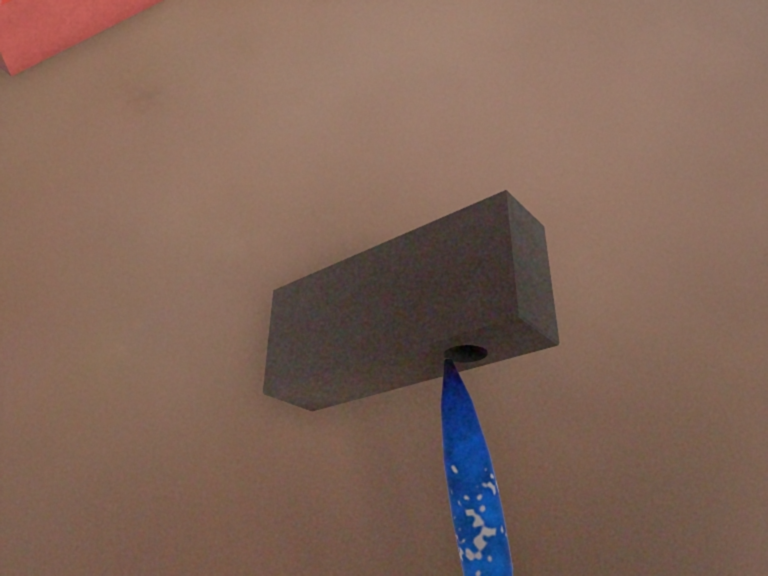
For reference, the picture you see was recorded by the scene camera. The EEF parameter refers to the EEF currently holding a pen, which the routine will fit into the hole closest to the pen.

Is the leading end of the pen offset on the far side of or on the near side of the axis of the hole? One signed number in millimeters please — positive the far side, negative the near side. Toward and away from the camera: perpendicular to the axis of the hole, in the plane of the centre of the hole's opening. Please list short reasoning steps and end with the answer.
Leading end at [447, 358], hole at [465, 354]
Gap along the axis ≈ 0.5 mm
Pushed straight in, it lands at [447, 356]
Its miss has a component of 1.7 px to the far side
Scale that way ≈ 1.72 px/mm
Offset = 1.7 / 1.72 = 1.0 mm
Answer: 1.0

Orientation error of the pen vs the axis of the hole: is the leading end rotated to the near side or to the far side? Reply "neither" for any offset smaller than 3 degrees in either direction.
Near side

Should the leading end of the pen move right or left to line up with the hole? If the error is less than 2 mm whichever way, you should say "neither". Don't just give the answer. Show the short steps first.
Leading end at [447, 358], hole at [465, 354]
Gap along the axis ≈ 0.5 mm
Pushed straight in, it lands at [447, 356]
Its miss has a component of 17.8 px left
Scale that way ≈ 4.4 px/mm
Offset = 17.8 / 4.4 = 4.0 mm
Answer: Right
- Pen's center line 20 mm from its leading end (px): [464, 447]
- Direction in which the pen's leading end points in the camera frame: [-0.16, -0.96, 0.24]
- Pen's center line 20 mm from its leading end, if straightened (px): [451, 445]
